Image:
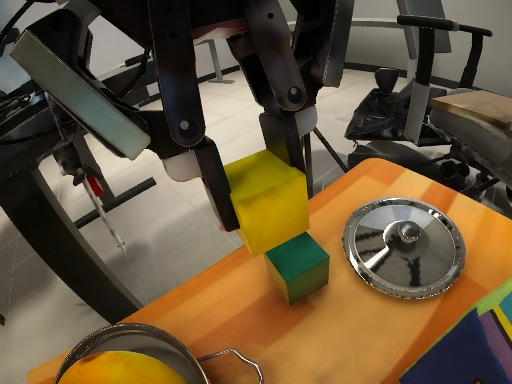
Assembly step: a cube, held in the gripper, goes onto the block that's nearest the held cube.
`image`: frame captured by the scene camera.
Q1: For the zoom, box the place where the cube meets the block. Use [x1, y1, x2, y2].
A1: [160, 150, 390, 380]
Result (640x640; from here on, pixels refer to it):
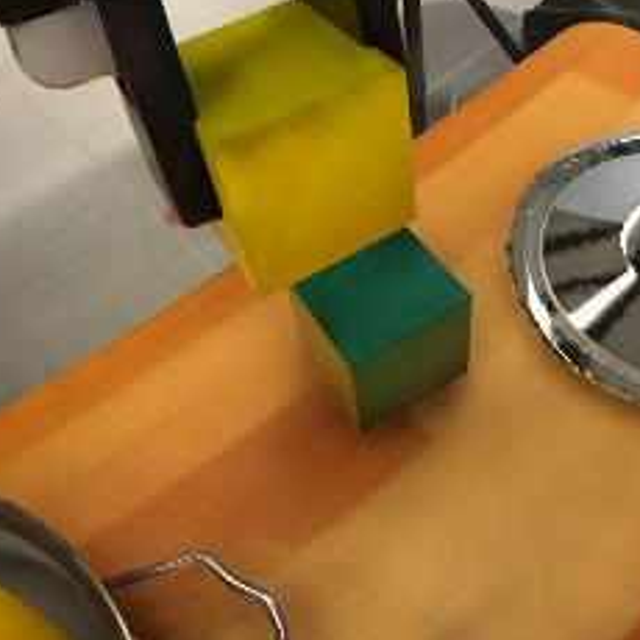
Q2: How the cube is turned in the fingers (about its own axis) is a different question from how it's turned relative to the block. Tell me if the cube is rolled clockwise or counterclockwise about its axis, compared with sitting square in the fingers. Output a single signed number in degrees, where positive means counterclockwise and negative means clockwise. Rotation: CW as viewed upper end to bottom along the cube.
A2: 1
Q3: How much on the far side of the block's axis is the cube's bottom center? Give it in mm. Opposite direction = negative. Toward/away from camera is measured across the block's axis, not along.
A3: -6.2
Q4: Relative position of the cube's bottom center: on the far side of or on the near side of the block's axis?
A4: Near side
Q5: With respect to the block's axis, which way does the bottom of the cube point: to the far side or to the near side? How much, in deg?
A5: 1 degree to the near side
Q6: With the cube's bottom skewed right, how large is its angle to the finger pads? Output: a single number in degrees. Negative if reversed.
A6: 0
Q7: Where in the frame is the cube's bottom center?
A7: [297, 205]
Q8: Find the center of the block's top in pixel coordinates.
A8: [375, 283]
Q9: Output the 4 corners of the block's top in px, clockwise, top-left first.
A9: [279, 269], [394, 211], [476, 296], [350, 368]
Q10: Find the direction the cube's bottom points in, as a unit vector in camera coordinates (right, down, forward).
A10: [0.19, 0.80, 0.57]
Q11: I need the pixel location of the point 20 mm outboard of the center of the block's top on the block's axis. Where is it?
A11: [368, 216]
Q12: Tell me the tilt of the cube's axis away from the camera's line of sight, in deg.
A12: 47
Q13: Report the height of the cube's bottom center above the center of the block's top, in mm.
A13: 31.5
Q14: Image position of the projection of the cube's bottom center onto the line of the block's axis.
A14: [362, 170]
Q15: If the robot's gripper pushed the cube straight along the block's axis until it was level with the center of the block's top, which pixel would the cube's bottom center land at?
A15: [319, 316]
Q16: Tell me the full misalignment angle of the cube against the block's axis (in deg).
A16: 1
